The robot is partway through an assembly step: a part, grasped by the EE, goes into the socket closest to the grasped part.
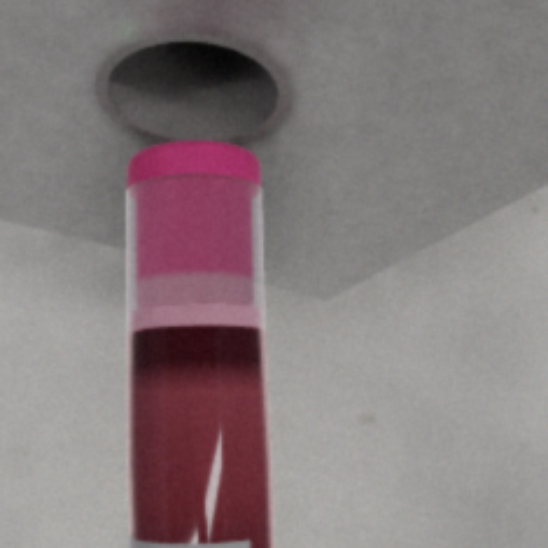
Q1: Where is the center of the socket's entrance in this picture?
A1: (192, 95)
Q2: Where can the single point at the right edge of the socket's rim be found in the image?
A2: (277, 102)
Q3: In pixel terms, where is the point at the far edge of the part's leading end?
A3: (190, 176)
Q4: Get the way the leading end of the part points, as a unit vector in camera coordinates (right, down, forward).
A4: [-0.03, -1.00, 0.07]
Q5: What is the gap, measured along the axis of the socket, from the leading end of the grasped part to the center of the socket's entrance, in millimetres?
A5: 3 mm
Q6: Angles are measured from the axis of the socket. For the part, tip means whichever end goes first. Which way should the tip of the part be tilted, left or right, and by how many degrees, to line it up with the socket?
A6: Right, 4 degrees
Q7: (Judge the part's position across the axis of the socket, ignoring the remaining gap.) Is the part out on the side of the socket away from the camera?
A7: Yes
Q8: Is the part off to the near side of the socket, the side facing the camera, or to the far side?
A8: far
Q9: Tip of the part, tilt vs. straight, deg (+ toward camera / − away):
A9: 14°
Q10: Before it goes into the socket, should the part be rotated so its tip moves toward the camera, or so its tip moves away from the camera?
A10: It should be rotated so its tip moves away from the camera.
